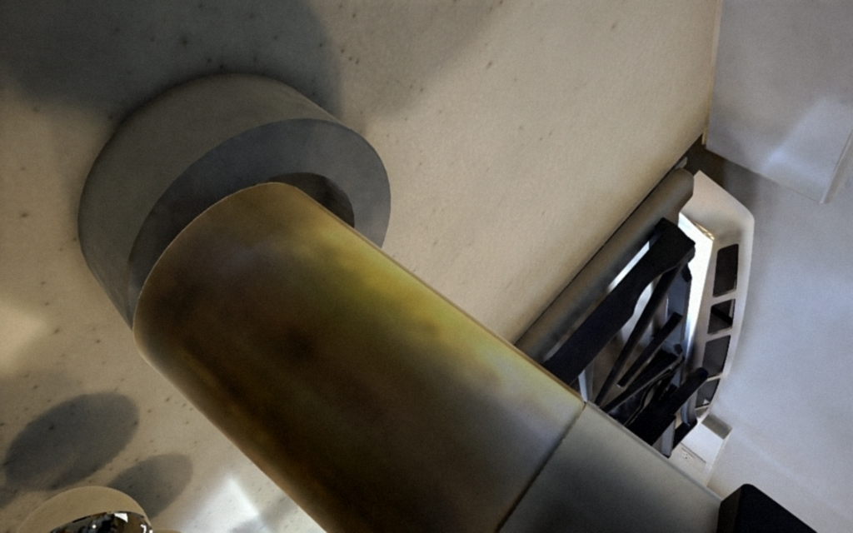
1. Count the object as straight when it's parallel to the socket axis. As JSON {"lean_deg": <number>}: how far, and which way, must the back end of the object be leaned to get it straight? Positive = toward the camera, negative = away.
{"lean_deg": 13}

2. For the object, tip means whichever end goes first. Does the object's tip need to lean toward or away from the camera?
It needs to lean away from the camera.

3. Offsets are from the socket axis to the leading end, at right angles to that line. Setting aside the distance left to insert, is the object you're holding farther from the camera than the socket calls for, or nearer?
Nearer

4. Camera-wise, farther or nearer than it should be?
Nearer

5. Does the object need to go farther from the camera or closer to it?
Farther from the camera, by 23.8 mm.

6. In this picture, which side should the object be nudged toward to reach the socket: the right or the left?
It should be nudged toward the right.

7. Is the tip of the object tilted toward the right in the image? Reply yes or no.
no
